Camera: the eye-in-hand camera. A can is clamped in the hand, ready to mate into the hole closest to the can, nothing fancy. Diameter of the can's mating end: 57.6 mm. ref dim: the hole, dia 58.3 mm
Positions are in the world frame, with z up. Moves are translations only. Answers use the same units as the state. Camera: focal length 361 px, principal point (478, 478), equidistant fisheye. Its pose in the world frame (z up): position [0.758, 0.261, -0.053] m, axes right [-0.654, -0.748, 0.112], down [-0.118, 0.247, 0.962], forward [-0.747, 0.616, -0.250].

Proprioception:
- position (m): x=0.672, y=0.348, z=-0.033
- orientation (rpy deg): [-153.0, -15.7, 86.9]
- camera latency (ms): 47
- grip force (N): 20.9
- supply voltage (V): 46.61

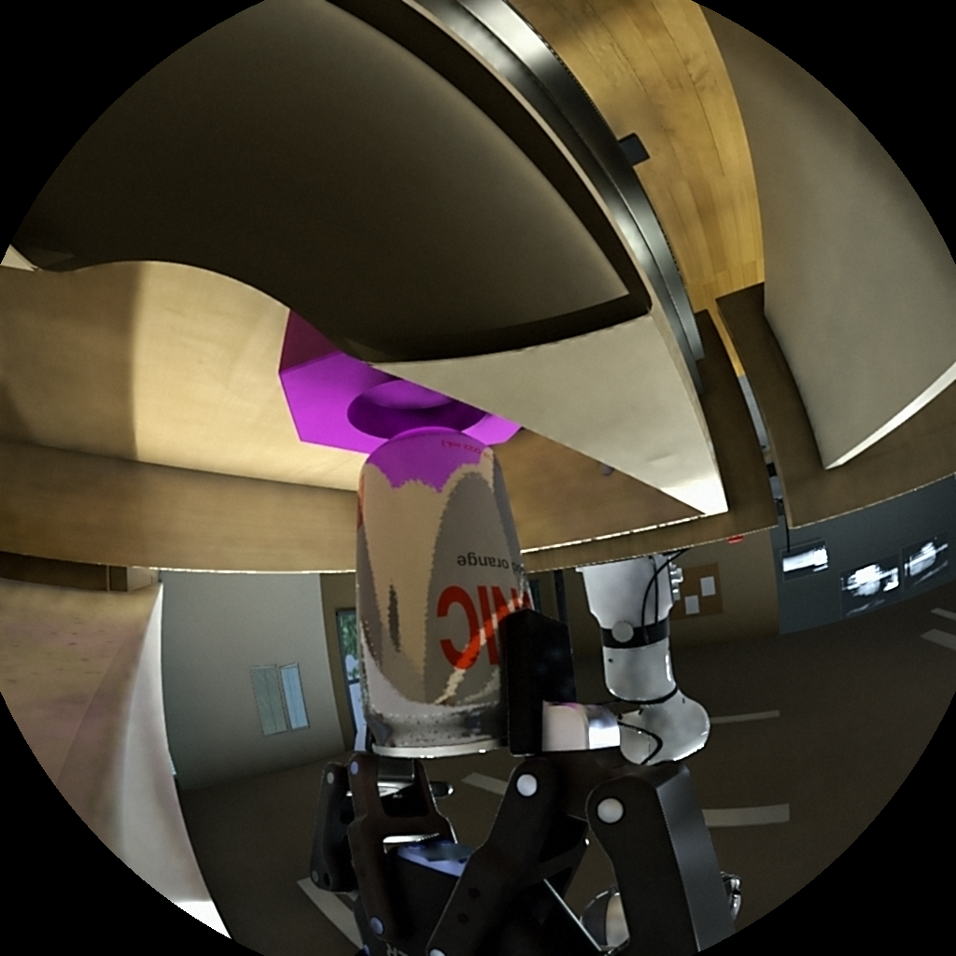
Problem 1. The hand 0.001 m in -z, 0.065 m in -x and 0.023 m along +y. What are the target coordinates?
x=0.607, y=0.371, z=-0.034
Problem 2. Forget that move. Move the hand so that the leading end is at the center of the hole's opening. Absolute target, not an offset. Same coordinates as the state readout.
x=0.680, y=0.344, z=-0.053
